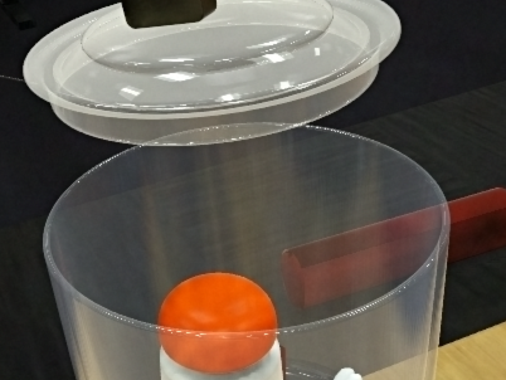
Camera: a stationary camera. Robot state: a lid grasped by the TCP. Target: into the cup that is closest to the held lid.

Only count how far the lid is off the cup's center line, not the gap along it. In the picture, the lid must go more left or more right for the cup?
More right

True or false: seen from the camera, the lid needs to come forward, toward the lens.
True

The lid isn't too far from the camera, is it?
Yes, it is.

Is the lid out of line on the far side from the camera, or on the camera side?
On the far side from the camera, 39 mm.
